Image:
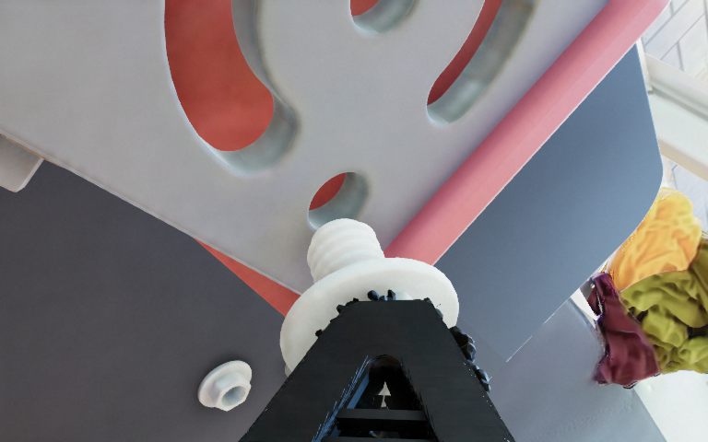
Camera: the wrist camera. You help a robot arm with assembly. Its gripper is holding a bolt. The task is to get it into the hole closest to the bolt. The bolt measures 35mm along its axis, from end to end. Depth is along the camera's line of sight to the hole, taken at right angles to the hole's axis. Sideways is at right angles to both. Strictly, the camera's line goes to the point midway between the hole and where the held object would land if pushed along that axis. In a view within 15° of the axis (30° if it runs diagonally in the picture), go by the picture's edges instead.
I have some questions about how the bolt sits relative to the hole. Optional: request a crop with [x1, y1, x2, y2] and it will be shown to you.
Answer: [210, 90, 460, 340]
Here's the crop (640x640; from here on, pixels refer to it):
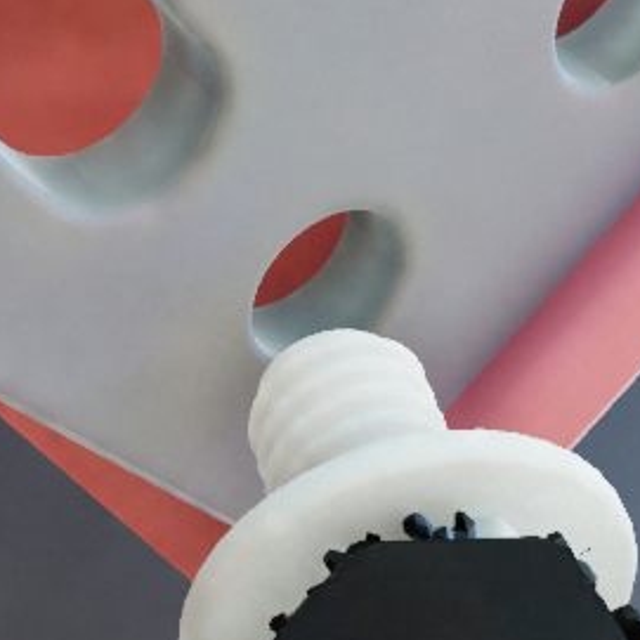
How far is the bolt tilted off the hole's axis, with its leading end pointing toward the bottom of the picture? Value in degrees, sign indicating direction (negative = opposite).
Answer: -17
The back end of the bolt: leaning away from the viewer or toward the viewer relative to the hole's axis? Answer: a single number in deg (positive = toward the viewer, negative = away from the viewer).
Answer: 10
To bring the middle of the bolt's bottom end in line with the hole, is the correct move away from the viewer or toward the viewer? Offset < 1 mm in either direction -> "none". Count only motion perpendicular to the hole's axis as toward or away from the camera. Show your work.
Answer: Leading end at (334, 387), hole at (330, 290)
Gap along the axis ≈ 9.5 mm
Pushed straight in, it lands at (271, 324)
Its miss has a component of 18.1 px toward the viewer
Scale that way ≈ 7.54 px/mm
Offset = 18.1 / 7.54 = 2.4 mm
Final answer: Away
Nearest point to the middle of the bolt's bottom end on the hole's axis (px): (394, 350)
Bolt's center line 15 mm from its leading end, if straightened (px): (442, 496)
